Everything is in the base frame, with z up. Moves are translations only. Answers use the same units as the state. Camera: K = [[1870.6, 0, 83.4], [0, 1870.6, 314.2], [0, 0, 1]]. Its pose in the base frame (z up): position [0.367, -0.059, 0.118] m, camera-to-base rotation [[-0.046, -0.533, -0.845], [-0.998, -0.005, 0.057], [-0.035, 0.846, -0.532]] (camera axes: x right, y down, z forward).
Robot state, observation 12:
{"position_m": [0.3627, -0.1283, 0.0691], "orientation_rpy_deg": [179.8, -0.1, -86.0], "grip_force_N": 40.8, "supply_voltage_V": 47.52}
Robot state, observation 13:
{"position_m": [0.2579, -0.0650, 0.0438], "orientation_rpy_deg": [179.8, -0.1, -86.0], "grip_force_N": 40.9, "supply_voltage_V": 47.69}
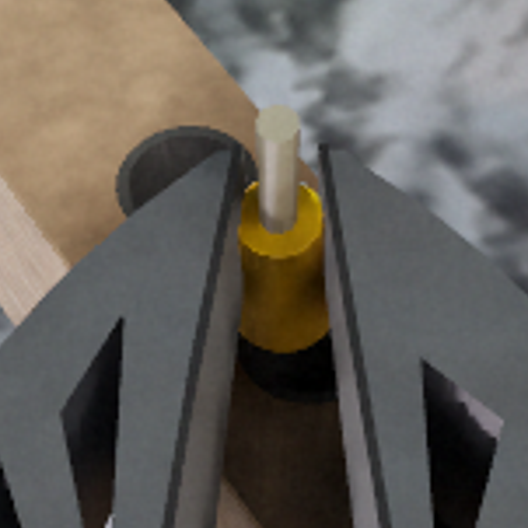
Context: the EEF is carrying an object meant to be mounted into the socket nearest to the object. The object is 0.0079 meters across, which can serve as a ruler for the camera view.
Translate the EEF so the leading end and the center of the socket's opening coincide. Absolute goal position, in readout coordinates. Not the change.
[0.2557, -0.0671, 0.0453]
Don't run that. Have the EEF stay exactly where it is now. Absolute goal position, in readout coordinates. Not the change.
[0.2579, -0.0650, 0.0438]
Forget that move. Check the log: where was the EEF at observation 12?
[0.3627, -0.1283, 0.0691]
